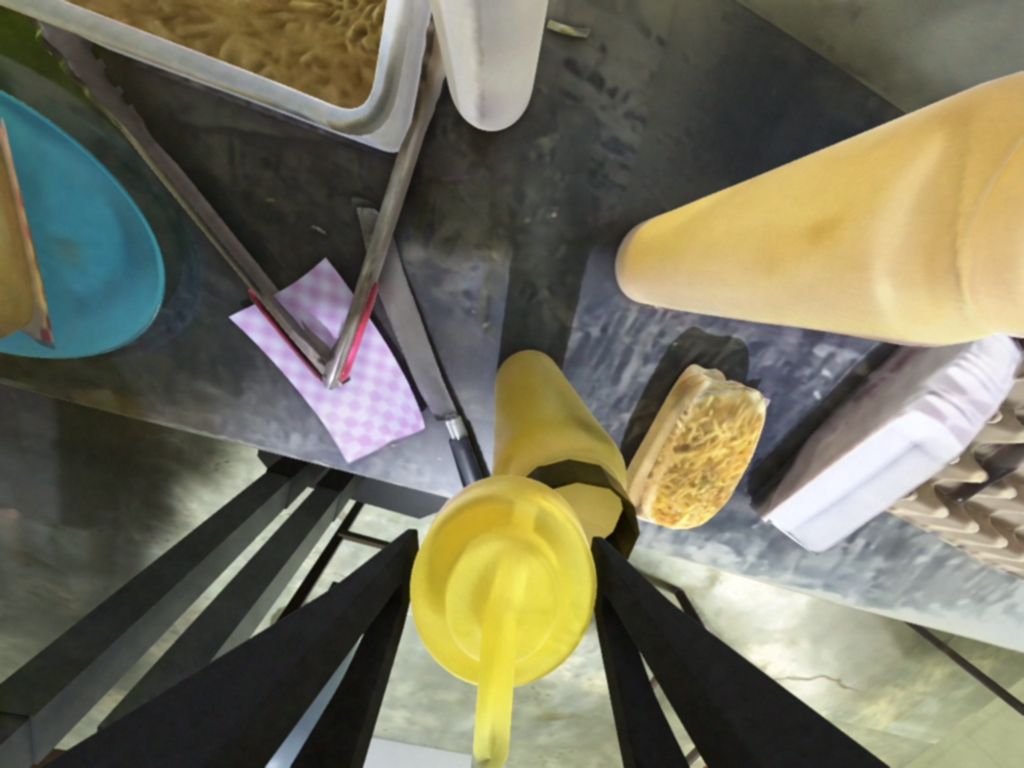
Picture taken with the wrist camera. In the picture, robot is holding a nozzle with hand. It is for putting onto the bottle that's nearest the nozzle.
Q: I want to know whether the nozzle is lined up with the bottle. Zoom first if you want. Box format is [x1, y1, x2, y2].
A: [280, 308, 740, 768]
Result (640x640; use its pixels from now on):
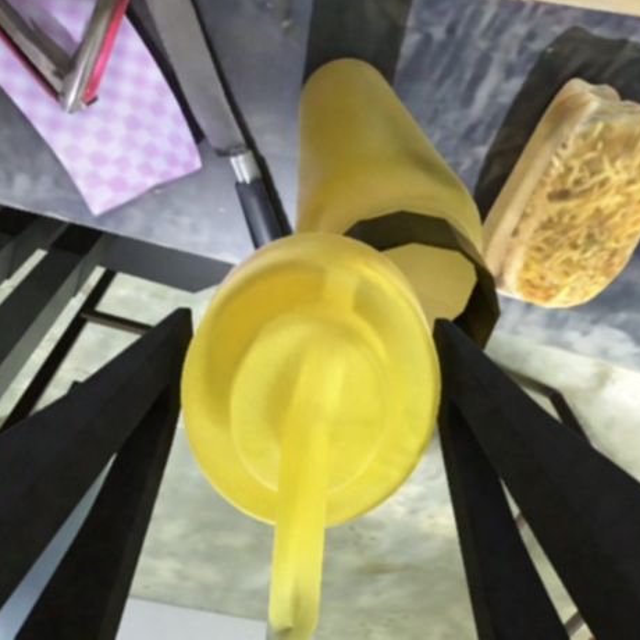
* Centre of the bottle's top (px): (409, 318)
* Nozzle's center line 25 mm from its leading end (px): (307, 429)
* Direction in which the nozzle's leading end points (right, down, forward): [0.02, 0.00, 1.00]
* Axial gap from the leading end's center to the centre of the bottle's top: 12.9 mm
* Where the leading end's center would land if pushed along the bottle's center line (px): (312, 307)
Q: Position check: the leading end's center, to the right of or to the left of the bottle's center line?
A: Left
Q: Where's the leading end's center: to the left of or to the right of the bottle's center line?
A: Left
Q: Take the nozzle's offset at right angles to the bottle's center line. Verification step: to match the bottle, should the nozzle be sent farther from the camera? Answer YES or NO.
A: YES
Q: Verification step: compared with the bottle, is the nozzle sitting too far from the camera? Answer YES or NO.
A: NO
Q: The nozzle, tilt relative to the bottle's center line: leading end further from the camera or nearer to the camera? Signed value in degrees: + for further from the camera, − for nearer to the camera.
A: 18
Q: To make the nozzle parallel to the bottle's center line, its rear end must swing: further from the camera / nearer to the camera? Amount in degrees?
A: 18° further
